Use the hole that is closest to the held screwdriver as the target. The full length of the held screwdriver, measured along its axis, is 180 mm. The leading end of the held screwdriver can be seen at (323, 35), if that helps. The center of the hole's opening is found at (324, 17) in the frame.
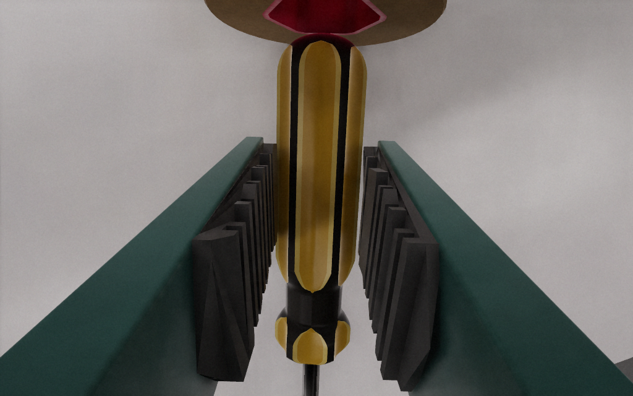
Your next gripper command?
Move the held screwdriver 2.1 mm to the near side. Then push it straight in.
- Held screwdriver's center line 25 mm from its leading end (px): (319, 147)
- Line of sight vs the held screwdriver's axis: 75.5°
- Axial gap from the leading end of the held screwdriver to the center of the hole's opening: 3.2 mm
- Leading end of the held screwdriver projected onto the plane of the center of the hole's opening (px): (323, 20)
